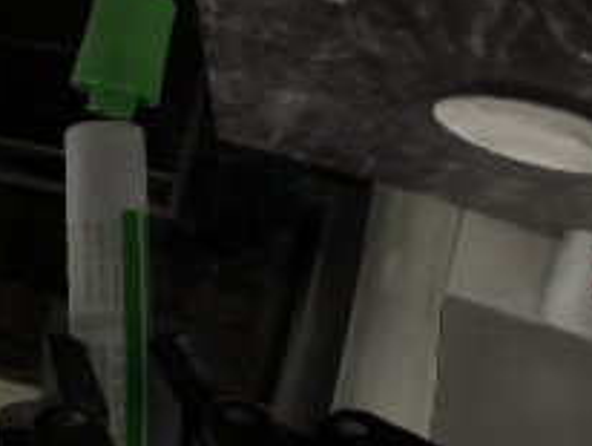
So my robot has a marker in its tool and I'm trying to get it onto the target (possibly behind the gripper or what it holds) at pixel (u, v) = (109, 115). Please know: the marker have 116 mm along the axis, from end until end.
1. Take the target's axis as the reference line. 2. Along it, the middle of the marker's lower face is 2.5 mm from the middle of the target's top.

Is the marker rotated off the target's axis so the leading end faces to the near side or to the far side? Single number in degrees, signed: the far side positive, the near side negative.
8

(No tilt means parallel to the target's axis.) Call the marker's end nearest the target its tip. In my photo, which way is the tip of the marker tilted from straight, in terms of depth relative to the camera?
Away from the camera

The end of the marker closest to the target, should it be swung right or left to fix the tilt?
It should be swung right.

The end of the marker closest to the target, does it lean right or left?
It leans left.

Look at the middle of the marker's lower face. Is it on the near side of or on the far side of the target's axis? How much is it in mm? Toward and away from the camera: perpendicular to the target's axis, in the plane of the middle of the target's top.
Can't tell exactly from this view: somewhere between 6 mm to the near side and 9 mm to the far side. I'd look again from closer, or from another side.
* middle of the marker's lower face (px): (104, 130)
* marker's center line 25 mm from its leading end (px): (108, 244)
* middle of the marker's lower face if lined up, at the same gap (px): (106, 126)
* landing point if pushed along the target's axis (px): (106, 119)
